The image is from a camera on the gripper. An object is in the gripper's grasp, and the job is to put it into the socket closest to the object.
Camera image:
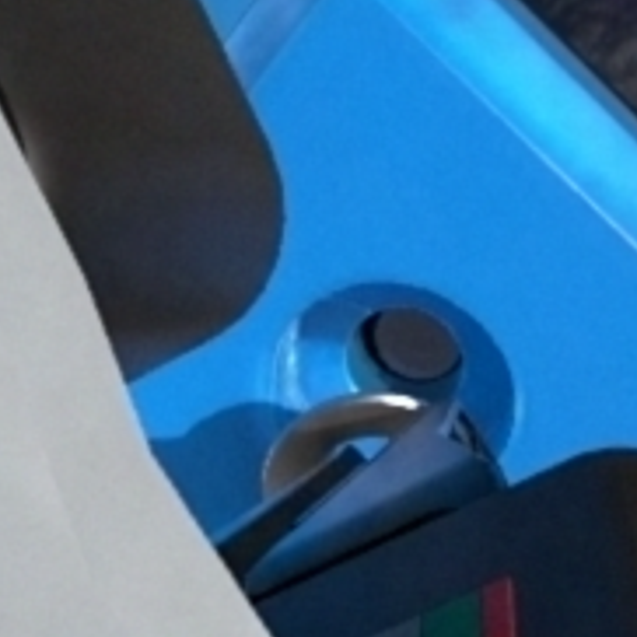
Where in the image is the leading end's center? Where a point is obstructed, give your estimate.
(368, 478)
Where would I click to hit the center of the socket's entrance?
(390, 401)
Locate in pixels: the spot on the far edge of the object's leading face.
(338, 557)
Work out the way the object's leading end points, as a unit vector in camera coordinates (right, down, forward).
[-0.17, -0.55, 0.81]
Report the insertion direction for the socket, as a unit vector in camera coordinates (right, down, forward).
[0.10, -0.47, 0.88]
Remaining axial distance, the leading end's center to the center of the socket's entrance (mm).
21.8 mm
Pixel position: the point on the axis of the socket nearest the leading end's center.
(366, 466)
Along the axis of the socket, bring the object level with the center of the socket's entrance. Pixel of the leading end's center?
(391, 412)
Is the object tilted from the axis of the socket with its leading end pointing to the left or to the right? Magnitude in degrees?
17° left
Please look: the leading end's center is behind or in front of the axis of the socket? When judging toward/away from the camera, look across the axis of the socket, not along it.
Behind
